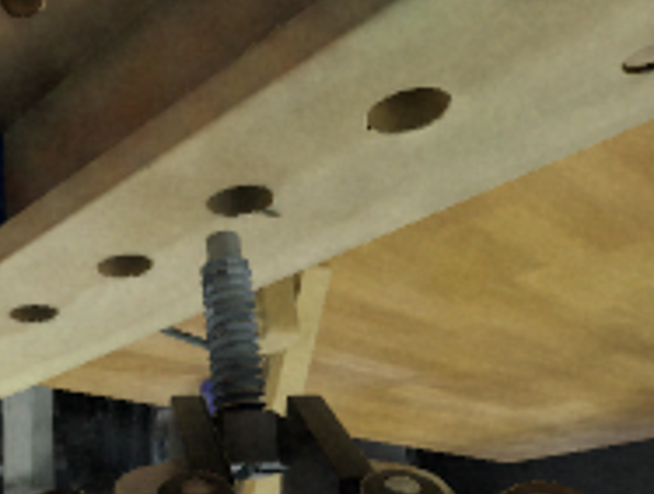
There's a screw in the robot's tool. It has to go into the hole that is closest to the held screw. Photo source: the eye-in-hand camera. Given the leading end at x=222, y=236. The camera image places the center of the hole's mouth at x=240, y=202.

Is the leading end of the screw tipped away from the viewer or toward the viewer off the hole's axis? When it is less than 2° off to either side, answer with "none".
none
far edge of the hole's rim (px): x=241, y=216
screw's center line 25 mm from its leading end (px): x=233, y=346
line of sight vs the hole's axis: 63°
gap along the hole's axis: 6.6 mm
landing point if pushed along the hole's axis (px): x=219, y=209
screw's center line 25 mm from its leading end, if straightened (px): x=234, y=346
